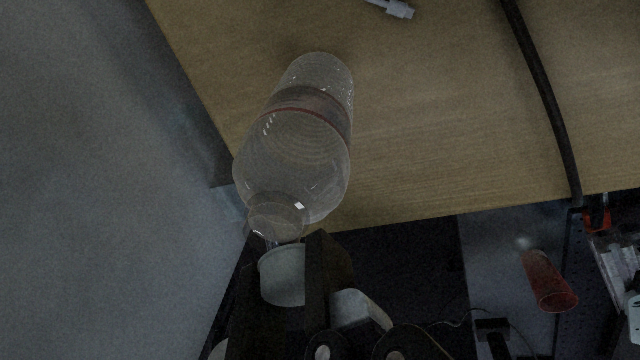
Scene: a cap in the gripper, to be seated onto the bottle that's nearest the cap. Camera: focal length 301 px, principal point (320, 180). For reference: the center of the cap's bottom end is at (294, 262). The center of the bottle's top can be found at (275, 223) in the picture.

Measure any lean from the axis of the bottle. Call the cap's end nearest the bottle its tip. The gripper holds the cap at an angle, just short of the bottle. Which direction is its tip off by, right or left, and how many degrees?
Left, 16.1 degrees
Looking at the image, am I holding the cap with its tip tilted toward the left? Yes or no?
Yes
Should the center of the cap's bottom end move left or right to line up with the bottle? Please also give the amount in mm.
12.2 mm left
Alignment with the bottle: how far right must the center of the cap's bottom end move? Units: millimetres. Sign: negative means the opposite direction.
-12.2
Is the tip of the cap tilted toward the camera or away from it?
toward
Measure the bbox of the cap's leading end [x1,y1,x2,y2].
[257, 242, 330, 279]
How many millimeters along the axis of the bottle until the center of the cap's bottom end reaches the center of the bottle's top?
20.0 mm
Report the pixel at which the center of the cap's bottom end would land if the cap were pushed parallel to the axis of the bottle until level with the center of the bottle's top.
(302, 226)
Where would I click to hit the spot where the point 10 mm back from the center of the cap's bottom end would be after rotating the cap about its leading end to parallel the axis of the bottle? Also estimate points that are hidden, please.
(289, 284)
